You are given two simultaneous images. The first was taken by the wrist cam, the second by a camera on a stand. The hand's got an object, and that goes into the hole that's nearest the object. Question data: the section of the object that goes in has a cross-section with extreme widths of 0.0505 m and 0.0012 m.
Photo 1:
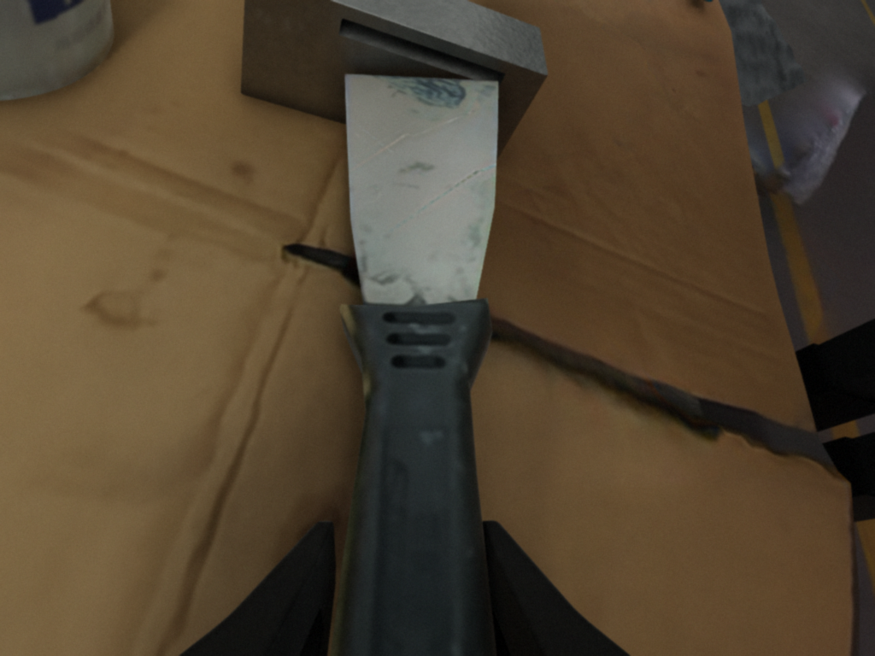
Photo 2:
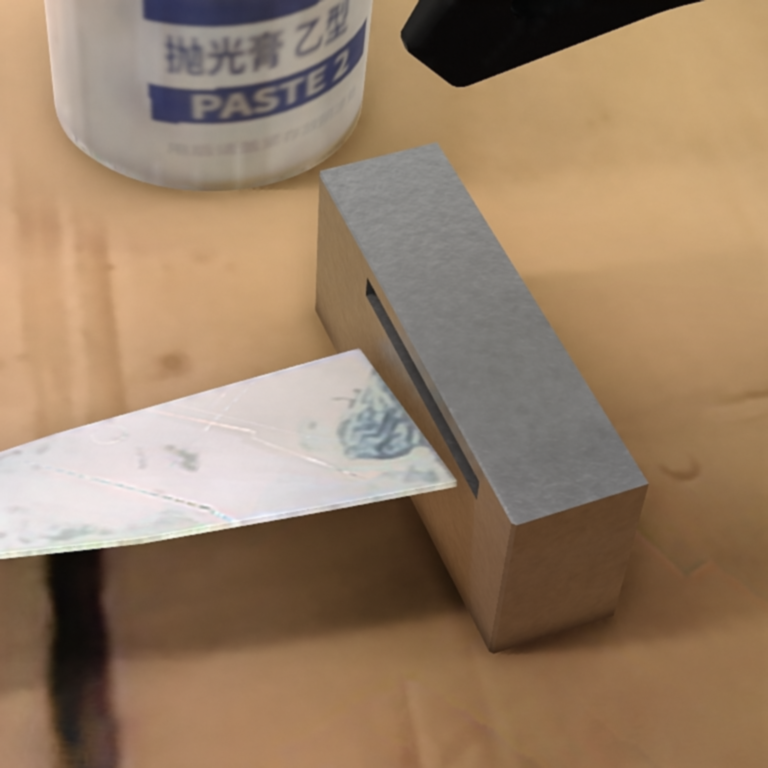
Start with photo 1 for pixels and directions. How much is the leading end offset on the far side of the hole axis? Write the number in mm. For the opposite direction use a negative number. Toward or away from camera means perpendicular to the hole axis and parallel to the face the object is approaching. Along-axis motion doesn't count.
6
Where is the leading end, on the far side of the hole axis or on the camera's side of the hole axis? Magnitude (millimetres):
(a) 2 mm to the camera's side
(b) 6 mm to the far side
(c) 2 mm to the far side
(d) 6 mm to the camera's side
b
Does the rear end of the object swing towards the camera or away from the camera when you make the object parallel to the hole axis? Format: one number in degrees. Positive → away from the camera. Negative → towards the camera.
4
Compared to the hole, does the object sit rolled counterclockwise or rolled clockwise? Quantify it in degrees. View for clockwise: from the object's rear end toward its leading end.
Counterclockwise, 17°
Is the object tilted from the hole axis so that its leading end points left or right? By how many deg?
0°
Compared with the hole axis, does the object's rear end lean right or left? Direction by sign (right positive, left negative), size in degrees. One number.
0
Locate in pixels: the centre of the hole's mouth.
[425, 54]
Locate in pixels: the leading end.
[422, 78]
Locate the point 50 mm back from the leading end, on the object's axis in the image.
[420, 182]
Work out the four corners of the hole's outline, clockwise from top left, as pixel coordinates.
[341, 18], [505, 73], [498, 87], [338, 34]
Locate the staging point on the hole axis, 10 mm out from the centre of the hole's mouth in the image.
[425, 74]
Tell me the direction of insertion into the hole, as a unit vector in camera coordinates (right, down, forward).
[-0.01, -0.87, 0.49]
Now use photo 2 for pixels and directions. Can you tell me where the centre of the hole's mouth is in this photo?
[419, 384]
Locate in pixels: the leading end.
[406, 413]
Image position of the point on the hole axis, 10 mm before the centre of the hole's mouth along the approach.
[371, 397]
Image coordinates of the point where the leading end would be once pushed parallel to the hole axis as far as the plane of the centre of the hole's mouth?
[419, 409]
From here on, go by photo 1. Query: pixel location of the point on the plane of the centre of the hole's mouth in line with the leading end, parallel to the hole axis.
[422, 73]
